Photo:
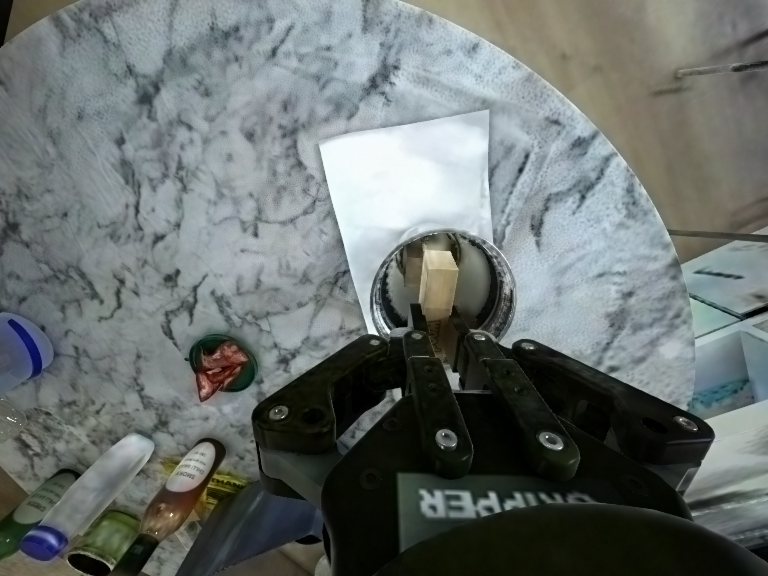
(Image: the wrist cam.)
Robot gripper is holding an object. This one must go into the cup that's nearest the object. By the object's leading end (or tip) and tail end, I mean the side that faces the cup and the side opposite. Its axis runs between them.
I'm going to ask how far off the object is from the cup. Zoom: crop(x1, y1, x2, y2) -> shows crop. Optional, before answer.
crop(290, 120, 580, 410)
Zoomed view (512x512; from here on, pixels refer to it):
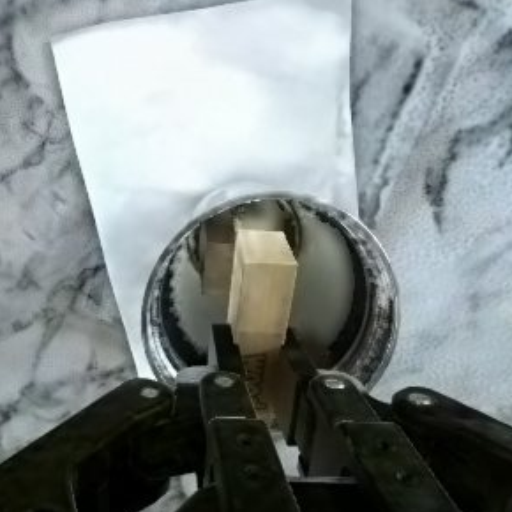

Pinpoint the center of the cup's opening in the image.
(268, 326)

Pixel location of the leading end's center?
(247, 330)

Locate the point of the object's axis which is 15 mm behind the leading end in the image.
(251, 355)

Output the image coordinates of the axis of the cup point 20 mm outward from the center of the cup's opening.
(275, 352)

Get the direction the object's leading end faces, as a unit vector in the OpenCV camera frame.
[0.04, -0.47, 0.88]

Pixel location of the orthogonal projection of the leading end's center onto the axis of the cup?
(272, 339)

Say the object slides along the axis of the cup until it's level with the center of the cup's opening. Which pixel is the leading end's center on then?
(244, 317)

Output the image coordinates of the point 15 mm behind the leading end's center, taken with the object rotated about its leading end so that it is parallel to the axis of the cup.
(250, 350)

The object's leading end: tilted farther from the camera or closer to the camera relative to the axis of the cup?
closer

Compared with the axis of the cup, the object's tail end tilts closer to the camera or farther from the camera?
farther

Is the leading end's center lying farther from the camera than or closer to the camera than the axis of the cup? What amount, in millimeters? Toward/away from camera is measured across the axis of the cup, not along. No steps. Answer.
5.5 mm closer

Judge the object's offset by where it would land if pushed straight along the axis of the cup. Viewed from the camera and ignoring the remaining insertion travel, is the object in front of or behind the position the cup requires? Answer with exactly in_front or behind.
in_front
